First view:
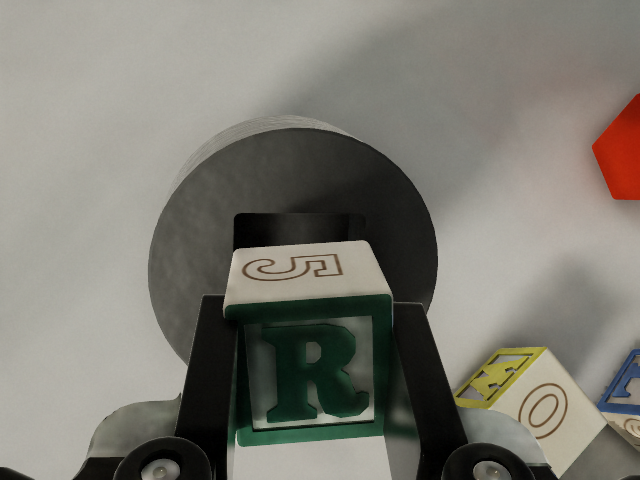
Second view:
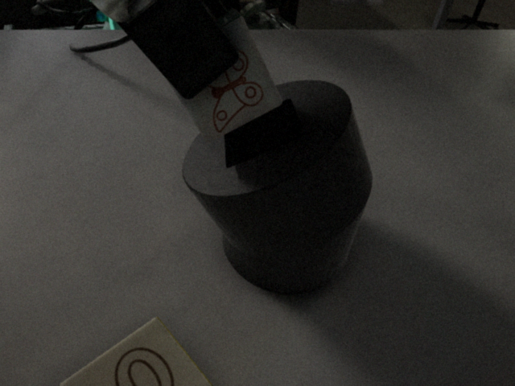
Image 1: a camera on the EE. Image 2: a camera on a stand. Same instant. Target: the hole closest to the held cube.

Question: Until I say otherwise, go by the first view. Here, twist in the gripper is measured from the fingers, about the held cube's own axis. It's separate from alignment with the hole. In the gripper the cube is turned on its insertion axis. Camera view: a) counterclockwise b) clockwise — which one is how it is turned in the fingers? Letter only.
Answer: a
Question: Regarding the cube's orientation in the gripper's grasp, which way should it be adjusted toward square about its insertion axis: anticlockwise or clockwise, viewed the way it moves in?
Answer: Clockwise
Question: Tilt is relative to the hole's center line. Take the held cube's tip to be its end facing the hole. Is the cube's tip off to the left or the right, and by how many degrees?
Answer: The right, 6°
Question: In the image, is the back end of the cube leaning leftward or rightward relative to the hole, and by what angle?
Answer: Leftward, 6°
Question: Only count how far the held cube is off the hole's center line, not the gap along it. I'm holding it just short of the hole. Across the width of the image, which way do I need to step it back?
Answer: To the right.
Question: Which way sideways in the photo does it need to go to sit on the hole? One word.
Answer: right
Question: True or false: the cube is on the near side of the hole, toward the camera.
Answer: False
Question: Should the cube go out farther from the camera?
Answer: No
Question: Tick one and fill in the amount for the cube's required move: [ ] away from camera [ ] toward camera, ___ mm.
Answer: Toward camera, 3.0 mm
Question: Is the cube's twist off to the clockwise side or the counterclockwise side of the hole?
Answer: counterclockwise
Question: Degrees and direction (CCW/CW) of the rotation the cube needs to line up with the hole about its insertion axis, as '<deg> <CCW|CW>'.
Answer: 5 CW
